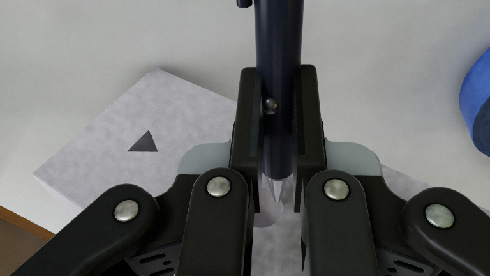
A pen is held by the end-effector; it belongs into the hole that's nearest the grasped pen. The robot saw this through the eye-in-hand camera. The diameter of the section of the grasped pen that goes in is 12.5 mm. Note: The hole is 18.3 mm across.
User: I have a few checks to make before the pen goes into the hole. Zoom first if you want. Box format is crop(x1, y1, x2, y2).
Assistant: crop(200, 140, 330, 270)
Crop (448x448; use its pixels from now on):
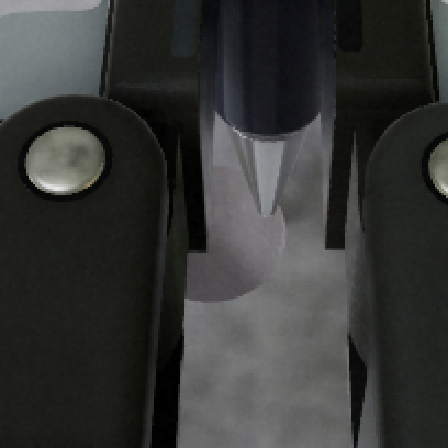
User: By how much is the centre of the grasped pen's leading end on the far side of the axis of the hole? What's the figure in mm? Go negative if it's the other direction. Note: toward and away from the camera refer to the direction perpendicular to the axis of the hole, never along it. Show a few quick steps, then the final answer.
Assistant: Leading end at (266, 211), hole at (209, 231)
Gap along the axis ≈ 4.2 mm
Pushed straight in, it lands at (266, 229)
Its miss has a component of 1.2 px farther from the camera
Scale that way ≈ 7.53 px/mm
Offset = 1.2 / 7.53 = 0.2 mm
=> 0.2
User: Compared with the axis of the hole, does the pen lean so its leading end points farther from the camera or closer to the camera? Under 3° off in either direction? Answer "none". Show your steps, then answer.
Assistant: Leading end at (266, 211)
20 mm back along its center line: (267, 96)
If it were straight, that would be at (267, 116)
The difference has a component of 21.0 px farther from the camera
At about 7.97 px/mm, that's 21.0 / 7.97 = 2.6 mm
Its tail end leans asin(2.6 / 20) = 7° that way, so its leading end points closer to the camera
=> closer
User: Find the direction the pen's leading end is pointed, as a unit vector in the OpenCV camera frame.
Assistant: [0.06, 0.73, 0.69]
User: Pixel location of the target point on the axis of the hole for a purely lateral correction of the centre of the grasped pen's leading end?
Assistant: (208, 213)
